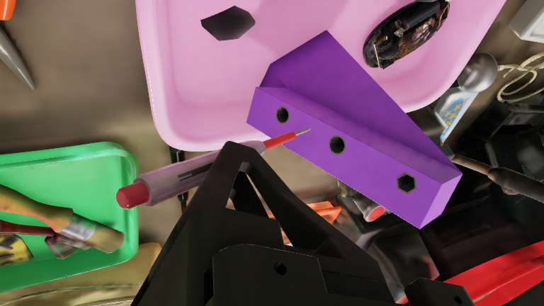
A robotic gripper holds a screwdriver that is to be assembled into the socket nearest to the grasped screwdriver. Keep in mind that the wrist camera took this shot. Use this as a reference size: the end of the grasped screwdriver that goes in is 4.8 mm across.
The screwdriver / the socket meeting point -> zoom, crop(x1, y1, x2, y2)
crop(260, 80, 360, 180)
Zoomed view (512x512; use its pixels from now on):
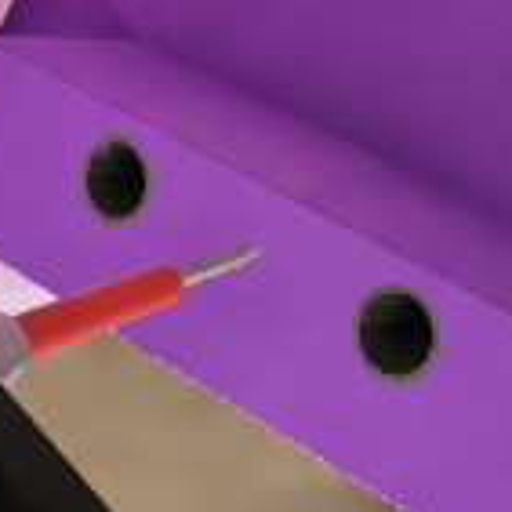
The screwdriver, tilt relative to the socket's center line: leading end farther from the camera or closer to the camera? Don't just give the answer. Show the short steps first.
Leading end at (259, 248)
30 mm back along its center line: (128, 297)
If it were straight, that would be at (96, 262)
The difference has a component of 24.9 px closer to the camera
At about 7.11 px/mm, that's 24.9 / 7.11 = 3.5 mm
Its back end leans asin(3.5 / 30) = 7° that way, so its leading end points farther from the camera
Answer: Farther
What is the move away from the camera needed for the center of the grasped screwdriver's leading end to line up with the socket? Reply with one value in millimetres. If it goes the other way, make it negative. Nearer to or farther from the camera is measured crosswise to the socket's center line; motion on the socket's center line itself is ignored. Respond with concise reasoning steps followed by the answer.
Leading end at (259, 248), socket at (395, 333)
Gap along the axis ≈ 12.4 mm
Pushed straight in, it lands at (317, 242)
Its miss has a component of 66.4 px farther from the camera
Scale that way ≈ 6.91 px/mm
Offset = 66.4 / 6.91 = 9.6 mm
Answer: -9.6
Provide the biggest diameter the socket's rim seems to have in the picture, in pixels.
85 px
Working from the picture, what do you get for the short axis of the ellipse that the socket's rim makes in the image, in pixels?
72 px
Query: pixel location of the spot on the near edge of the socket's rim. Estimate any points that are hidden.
(432, 330)
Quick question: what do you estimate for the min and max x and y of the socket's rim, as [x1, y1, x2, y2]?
[359, 292, 432, 375]
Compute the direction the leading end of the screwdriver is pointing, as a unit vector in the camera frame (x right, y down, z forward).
[0.55, -0.23, 0.80]
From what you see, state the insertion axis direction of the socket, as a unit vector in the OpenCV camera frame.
[0.66, -0.10, 0.74]
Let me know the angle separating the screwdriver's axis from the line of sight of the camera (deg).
30°
